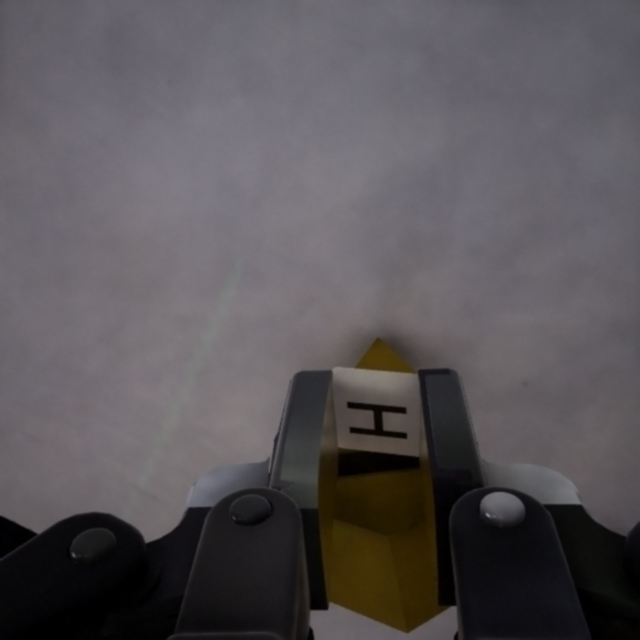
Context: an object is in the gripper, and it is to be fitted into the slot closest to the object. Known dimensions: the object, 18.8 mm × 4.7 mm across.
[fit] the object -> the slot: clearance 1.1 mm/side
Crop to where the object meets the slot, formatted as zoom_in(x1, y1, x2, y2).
zoom_in(250, 310, 460, 520)
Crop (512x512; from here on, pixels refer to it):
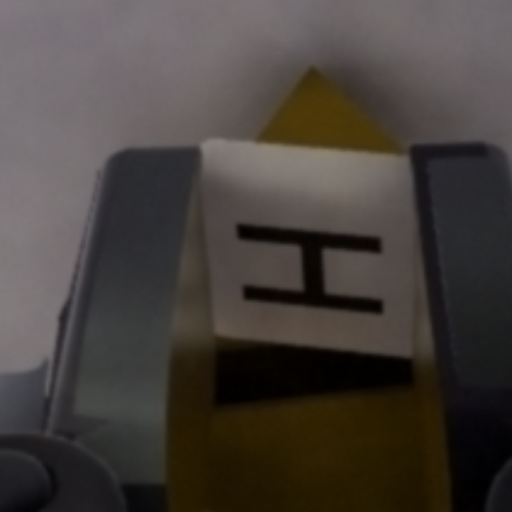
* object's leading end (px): (322, 330)
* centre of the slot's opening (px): (327, 365)
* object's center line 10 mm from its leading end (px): (318, 246)
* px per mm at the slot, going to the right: 12.1
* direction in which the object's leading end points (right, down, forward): [0.09, 0.77, 0.64]
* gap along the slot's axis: 4.0 mm
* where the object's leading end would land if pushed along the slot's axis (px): (330, 368)
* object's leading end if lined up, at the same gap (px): (320, 327)
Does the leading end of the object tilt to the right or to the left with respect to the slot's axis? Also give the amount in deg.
5° left
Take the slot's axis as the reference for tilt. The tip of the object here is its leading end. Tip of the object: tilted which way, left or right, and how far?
5° to the left
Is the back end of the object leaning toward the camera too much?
Yes
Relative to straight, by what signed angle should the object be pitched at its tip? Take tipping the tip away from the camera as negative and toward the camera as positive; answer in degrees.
+13°
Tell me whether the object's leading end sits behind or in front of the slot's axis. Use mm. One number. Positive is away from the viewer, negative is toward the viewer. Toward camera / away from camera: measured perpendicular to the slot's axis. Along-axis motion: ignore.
-0.4
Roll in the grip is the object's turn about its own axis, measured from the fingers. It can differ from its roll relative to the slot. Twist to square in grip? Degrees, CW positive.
-10°
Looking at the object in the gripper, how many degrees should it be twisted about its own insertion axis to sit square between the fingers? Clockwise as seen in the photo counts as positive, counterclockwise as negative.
-10°
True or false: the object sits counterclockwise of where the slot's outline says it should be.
False.
